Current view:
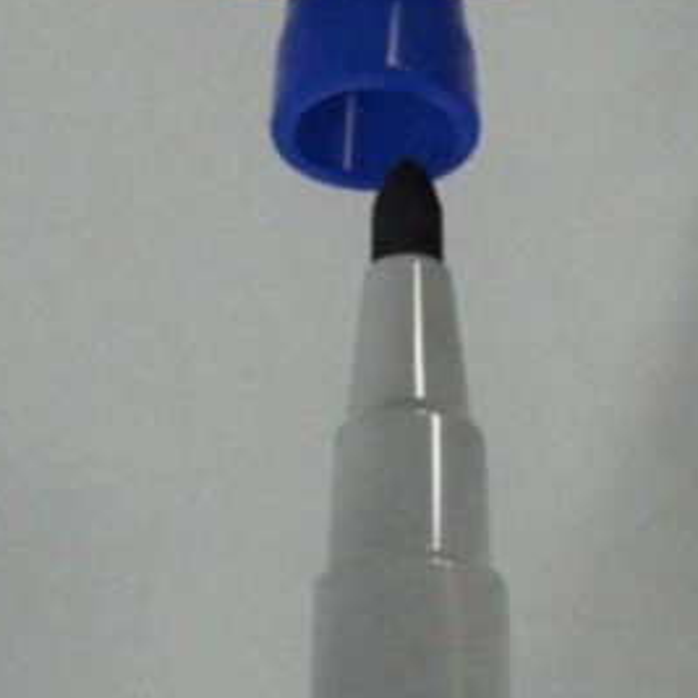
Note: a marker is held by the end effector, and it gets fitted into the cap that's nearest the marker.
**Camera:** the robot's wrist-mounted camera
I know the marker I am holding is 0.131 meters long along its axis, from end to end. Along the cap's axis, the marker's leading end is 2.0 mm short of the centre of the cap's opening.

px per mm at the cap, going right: 15.2
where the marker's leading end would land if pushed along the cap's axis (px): [406, 134]
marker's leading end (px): [406, 159]
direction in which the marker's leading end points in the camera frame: [0.00, -0.87, 0.49]
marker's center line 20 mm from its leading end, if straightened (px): [410, 441]
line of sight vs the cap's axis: 56 degrees
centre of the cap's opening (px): [375, 137]
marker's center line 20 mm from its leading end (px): [408, 441]
